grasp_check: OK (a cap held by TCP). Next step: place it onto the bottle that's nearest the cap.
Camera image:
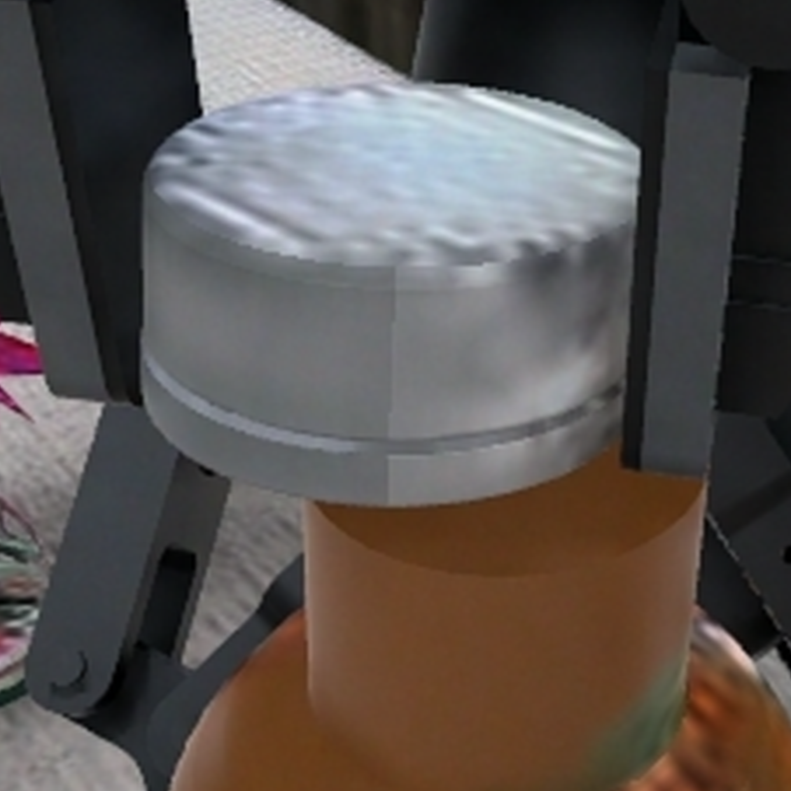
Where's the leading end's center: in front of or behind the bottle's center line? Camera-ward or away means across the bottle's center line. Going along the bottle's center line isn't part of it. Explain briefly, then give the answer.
Leading end at (399, 374), bottle at (506, 446)
Gap along the axis ≈ 5.8 mm
Pushed straight on, it lands at (402, 432)
Its miss has a component of 17.7 px away from the viewer
Scale that way ≈ 6.76 px/mm
Offset = 17.7 / 6.76 = 2.6 mm
So: behind

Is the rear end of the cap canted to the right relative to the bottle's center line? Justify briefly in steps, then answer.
Leading end at (399, 374)
10 mm back along its center line: (399, 264)
If it were straight, that would be at (394, 268)
The difference has a component of 4.7 px to the right
At about 12.66 px/mm, that's 4.7 / 12.66 = 0.4 mm
Its rear end leans asin(0.4 / 10) = 2° that way, so its leading end points to the left
So: yes

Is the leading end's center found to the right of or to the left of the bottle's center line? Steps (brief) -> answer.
Leading end at (399, 374), bottle at (506, 446)
Gap along the axis ≈ 5.8 mm
Pushed straight on, it lands at (402, 432)
Its miss has a component of 104.5 px to the left
Scale that way ≈ 11.97 px/mm
Offset = 104.5 / 11.97 = 8.7 mm
So: left

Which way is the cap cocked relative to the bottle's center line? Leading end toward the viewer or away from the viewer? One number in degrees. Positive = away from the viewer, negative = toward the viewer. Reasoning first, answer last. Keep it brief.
If it were straight, the cap would be seen about 58° from end-on
It's seen about 62° from end-on
Its rear end leans 62 - 58 = 4° away from the viewer, so its leading end points toward the viewer
So: -4
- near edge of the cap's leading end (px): (395, 509)
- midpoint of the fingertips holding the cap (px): (403, 321)
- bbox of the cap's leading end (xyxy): [142, 271, 645, 508]
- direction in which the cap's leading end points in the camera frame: [-0.07, 0.89, 0.45]
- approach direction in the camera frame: [-0.04, 0.86, 0.51]
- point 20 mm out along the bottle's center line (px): (505, 234)
